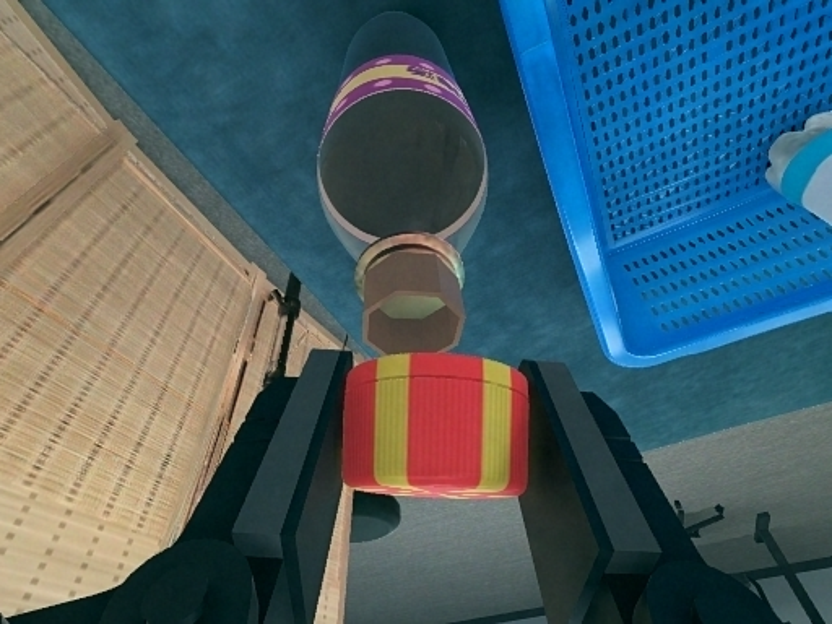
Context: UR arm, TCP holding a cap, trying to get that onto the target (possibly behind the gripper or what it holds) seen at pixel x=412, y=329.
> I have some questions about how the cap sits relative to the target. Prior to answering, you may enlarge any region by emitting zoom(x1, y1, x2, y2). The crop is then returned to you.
zoom(210, 50, 700, 540)
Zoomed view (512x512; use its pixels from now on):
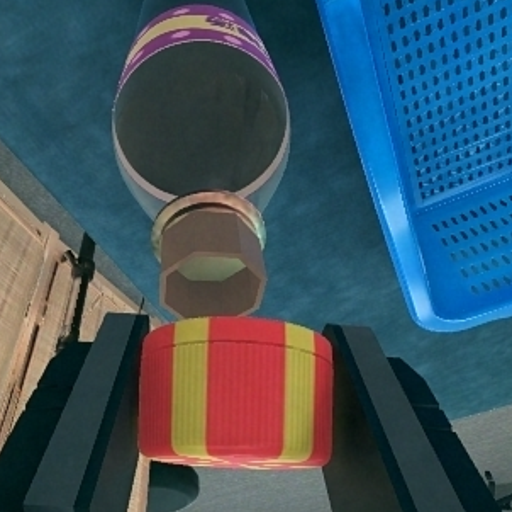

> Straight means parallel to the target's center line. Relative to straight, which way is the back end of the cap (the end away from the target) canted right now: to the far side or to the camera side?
Far side

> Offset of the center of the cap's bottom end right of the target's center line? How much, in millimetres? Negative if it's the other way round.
3.8

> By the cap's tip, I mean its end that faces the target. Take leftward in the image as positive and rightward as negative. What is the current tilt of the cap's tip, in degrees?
-7°

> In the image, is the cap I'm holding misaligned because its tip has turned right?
Yes

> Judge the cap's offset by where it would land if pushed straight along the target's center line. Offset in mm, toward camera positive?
12.7 mm

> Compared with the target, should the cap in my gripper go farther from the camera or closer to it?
It should go farther from the camera.
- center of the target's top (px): (211, 291)
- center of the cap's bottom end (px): (236, 348)
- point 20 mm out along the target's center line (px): (216, 363)
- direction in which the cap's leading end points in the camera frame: [0.04, -0.90, 0.44]

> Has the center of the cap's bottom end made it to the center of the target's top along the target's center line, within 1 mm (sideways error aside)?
no
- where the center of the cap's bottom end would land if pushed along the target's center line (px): (225, 248)
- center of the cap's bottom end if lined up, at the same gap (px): (218, 390)
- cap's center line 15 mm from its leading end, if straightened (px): (244, 432)
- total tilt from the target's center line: 21 deg
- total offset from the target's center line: 13.3 mm
